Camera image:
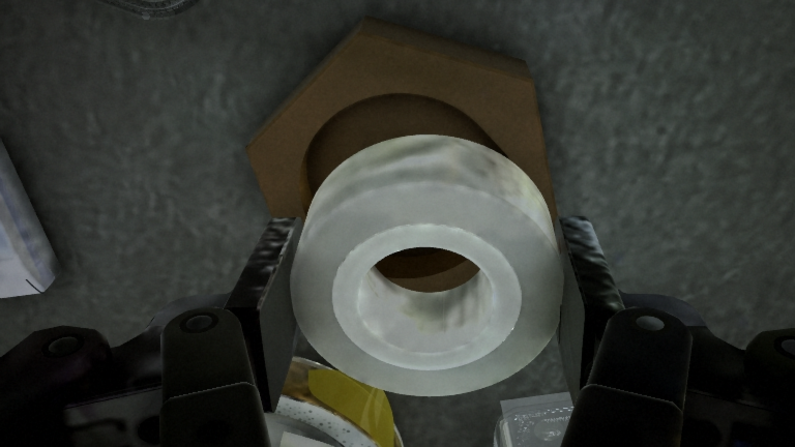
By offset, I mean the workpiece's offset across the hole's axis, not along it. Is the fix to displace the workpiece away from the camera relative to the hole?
Yes
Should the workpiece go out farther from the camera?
Yes
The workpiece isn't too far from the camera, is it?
No, it isn't.
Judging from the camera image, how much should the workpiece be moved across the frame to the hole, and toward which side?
7.0 mm toward the left
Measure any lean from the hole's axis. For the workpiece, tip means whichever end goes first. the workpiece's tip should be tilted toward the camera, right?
no
